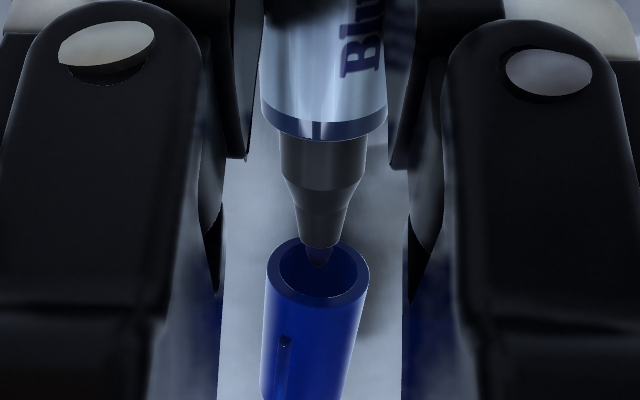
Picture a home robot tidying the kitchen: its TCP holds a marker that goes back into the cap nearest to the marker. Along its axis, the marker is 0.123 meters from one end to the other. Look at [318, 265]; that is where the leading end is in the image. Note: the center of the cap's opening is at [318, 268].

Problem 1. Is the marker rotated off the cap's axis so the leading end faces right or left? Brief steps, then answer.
Leading end at [318, 265]
30 mm back along its center line: [324, 114]
If it were straight, that would be at [340, 115]
The difference has a component of 16.6 px left
At about 6.94 px/mm, that's 16.6 / 6.94 = 2.4 mm
Its rear end leans asin(2.4 / 30) = 5° that way, so its leading end points right
So: right
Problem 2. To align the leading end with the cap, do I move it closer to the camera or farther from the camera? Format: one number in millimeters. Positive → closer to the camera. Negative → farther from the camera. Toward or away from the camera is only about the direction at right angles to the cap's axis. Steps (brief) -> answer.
Leading end at [318, 265], cap at [318, 268]
Gap along the axis ≈ 0.1 mm
Pushed straight in, it lands at [318, 266]
Its miss has a component of 2.4 px farther from the camera
Scale that way ≈ 4.05 px/mm
Offset = 2.4 / 4.05 = 0.6 mm
So: +0.6
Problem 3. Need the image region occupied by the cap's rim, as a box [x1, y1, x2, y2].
[278, 241, 357, 298]
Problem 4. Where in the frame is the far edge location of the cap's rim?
[322, 242]
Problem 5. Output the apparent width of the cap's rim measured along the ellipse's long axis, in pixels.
79 px
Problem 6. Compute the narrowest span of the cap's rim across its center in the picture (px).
55 px
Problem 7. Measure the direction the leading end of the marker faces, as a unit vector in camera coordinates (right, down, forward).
[-0.03, 0.79, 0.61]
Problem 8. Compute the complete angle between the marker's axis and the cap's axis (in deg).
5°
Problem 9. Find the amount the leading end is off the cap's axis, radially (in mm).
0.6 mm
